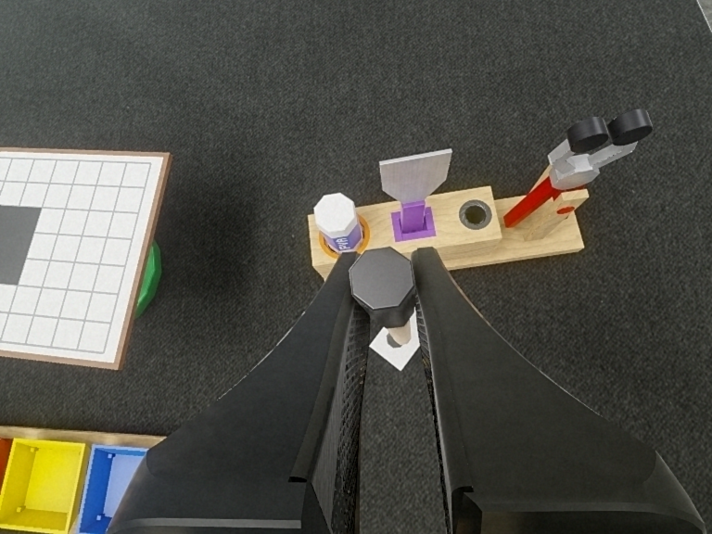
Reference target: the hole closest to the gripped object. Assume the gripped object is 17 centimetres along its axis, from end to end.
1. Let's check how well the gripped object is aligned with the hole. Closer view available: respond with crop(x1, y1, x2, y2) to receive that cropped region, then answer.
crop(350, 290, 450, 390)
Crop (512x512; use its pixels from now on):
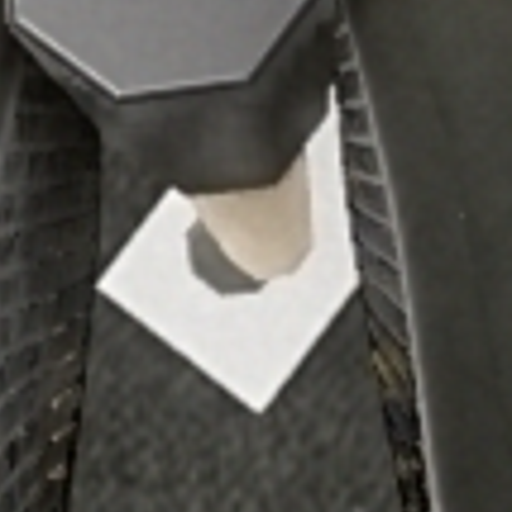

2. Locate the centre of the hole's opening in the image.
[234, 247]

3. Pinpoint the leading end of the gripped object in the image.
[270, 236]

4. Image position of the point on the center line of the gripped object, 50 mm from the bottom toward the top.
[256, 200]

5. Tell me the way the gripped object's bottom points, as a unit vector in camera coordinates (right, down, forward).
[0.14, 0.24, 0.96]

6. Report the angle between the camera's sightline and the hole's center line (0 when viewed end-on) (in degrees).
4 degrees

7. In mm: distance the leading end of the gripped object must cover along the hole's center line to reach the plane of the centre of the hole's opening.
Can't tell exactly from nearly end-on: about 2 to 30 mm. A look from the side would settle it.

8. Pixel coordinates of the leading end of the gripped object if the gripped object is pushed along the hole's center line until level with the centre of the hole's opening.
[270, 252]

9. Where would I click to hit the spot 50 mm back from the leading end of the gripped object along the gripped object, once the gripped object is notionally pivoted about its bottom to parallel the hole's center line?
[268, 197]

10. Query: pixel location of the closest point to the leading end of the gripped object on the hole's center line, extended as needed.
[229, 231]

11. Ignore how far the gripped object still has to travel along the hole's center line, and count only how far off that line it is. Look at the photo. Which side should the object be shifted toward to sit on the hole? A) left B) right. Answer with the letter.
A

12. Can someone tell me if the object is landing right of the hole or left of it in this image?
It's landing right of it.

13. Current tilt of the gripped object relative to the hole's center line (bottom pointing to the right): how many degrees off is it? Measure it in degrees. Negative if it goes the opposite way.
1

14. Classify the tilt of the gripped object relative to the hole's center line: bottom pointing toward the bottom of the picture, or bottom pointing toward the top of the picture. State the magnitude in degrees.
0 degrees
